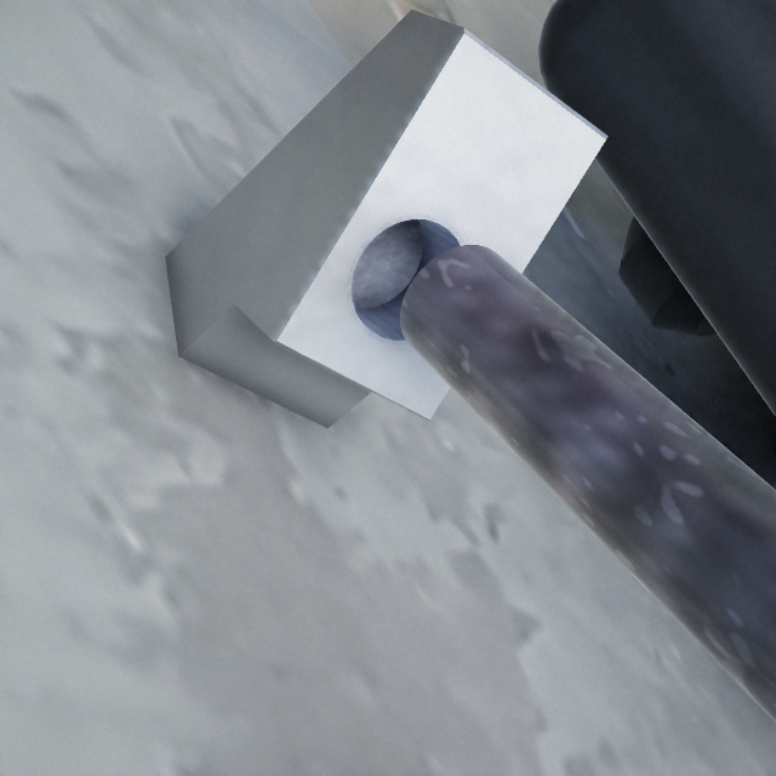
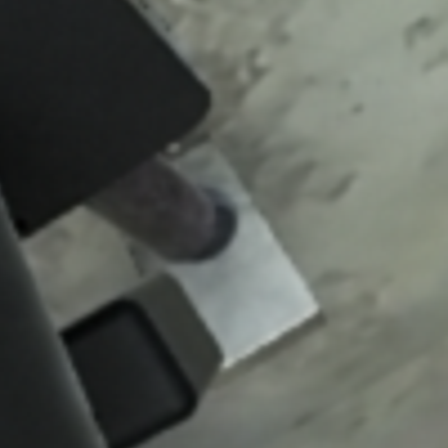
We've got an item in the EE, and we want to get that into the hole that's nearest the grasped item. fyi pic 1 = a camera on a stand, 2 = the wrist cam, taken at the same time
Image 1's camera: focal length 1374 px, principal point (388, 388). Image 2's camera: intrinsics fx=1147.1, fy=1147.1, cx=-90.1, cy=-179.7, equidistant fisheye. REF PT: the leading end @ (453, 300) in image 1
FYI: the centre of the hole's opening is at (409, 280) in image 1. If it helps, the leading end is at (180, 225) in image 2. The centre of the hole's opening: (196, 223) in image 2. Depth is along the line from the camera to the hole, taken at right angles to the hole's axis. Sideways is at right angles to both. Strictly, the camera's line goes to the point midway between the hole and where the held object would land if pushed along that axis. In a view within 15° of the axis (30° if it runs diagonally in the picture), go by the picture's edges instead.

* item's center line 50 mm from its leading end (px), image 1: (597, 435)
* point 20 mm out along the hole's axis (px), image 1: (455, 313)
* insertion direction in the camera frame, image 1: [-0.43, -0.38, 0.82]
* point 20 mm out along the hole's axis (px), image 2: (184, 205)
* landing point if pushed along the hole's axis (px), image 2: (186, 234)
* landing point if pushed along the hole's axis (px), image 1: (430, 283)
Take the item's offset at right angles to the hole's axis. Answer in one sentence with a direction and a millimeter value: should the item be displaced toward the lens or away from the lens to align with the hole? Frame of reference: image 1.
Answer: It should be displaced 4.5 mm toward the lens.
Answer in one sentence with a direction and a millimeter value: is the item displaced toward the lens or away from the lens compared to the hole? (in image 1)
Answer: It is displaced 4.5 mm away from the lens.
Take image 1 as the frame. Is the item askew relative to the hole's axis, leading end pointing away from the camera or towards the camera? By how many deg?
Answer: towards, 8 degrees
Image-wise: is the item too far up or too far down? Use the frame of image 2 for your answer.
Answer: Too far down
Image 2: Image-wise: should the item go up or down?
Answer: Up
